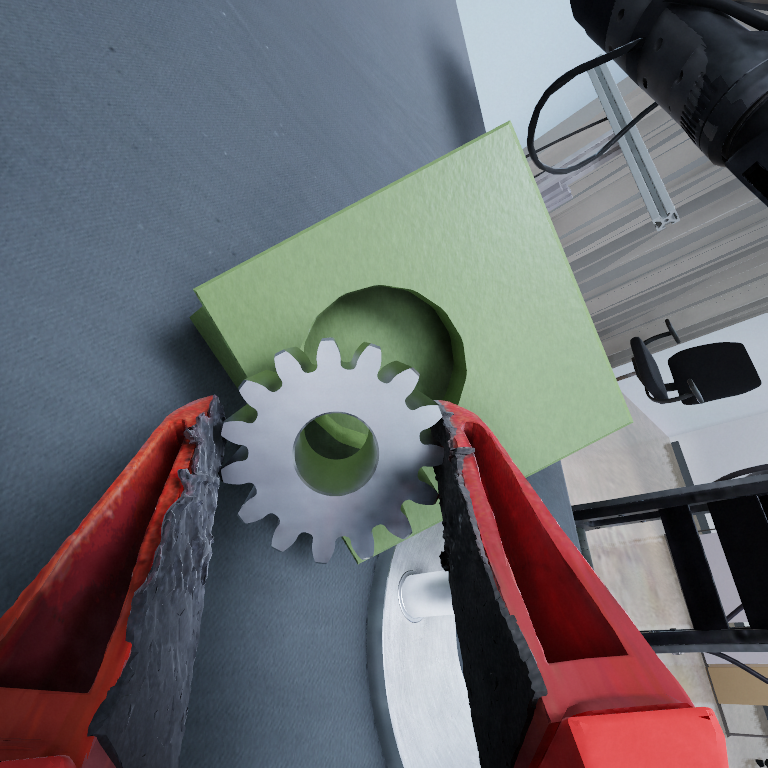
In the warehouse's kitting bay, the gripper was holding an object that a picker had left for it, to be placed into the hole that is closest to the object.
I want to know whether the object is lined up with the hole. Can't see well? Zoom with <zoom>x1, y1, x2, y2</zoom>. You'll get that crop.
<zoom>130, 190, 560, 620</zoom>
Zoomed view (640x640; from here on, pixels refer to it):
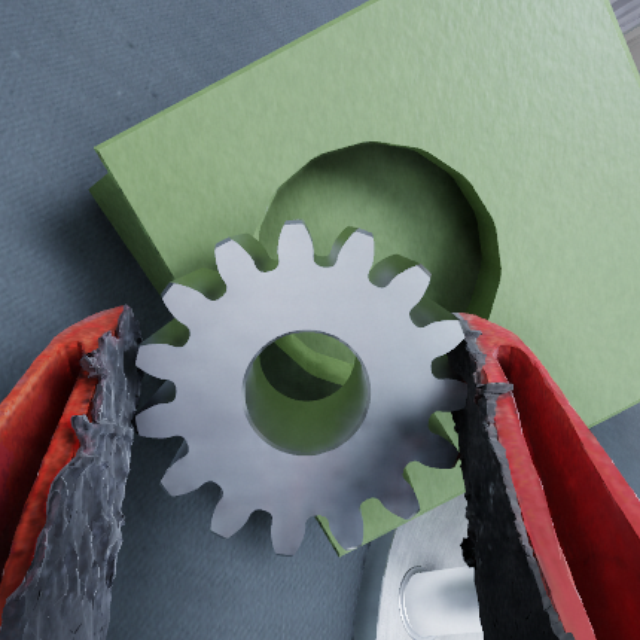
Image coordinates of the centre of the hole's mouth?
[377, 270]
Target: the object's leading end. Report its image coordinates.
[307, 353]
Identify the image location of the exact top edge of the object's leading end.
[305, 219]
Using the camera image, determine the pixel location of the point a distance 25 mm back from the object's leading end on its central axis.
[306, 392]
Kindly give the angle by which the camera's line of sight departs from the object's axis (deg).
11.0°
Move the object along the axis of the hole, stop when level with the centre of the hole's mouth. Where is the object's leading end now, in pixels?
[308, 335]
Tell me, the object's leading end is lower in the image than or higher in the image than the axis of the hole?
lower
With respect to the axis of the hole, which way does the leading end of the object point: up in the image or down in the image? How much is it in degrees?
down, 5.6°
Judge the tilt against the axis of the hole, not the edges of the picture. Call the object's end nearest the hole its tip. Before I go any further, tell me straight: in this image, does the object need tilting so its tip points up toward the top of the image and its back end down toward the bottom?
Yes
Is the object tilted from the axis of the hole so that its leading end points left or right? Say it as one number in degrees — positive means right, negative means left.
-0.8
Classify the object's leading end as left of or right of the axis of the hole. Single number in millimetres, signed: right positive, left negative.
-12
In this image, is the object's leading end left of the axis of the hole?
yes
